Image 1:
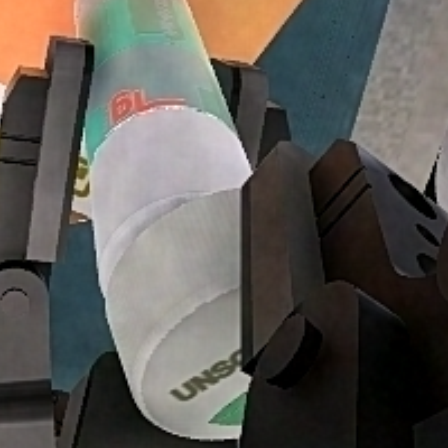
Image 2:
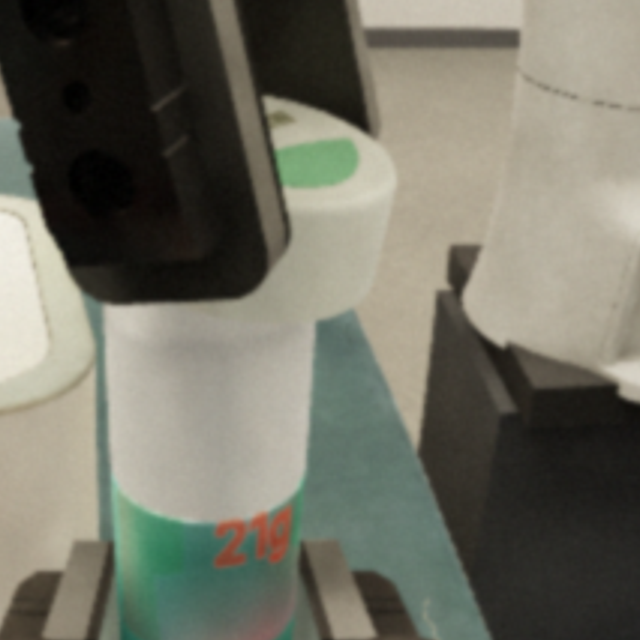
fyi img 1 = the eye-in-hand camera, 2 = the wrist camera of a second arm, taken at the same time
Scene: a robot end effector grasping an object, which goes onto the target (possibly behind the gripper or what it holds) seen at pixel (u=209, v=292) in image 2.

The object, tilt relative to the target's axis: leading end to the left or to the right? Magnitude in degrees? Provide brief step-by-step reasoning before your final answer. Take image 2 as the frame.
Leading end at x=238, y=249
10 mm back along its center line: x=253, y=172
If it were straight, that would be at x=239, y=168
The difference has a component of 14.1 px to the right
At about 8.99 px/mm, that's 14.1 / 8.99 = 1.6 mm
Its rear end leans asin(1.6 / 10) = 9° that way, so its leading end points to the left
Answer: Left, 9°
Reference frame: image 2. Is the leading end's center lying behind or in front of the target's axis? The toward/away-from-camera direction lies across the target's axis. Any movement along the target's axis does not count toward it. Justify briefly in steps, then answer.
Image 2: leading end at x=238, y=249, target at x=209, y=292
Image 1: leading end at x=226, y=282, target at x=191, y=275
Let g be the gap along the axis, d the offset away from image 2's camera, and s the offset to the right in image 2
s ≈ 3.3 mm
In image 2 it looks 5.0 mm out along the axis: 0.89 g + 0.46 d - 0.01 s = 5.0
In image 1 it looks 1.9 mm out along the axis: 0.65 g - 0.69 d + 0.32 s = 1.9
Solving: g = 4.2 mm, d = 2.8 mm
Answer: Behind
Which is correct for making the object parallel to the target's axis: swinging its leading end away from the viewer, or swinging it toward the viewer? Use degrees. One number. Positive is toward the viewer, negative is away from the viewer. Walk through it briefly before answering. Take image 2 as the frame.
If it were straight, the object would be seen about 65° from end-on
It's seen about 62° from end-on
Its rear end leans 65 - 62 = 3° toward the viewer, so its leading end points away from the viewer
Answer: +3
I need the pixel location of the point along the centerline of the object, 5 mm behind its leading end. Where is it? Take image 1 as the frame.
x=238, y=310
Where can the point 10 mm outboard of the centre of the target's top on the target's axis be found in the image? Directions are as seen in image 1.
x=203, y=326
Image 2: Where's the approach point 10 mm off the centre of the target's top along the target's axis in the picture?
x=209, y=212
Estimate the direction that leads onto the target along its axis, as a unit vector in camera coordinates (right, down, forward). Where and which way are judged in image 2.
[0.01, 0.88, 0.48]
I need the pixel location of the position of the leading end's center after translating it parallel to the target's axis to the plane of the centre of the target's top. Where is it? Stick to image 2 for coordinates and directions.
x=238, y=282
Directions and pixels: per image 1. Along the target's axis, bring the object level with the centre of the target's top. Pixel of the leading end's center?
x=220, y=262
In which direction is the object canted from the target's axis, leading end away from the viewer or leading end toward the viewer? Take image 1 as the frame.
Toward
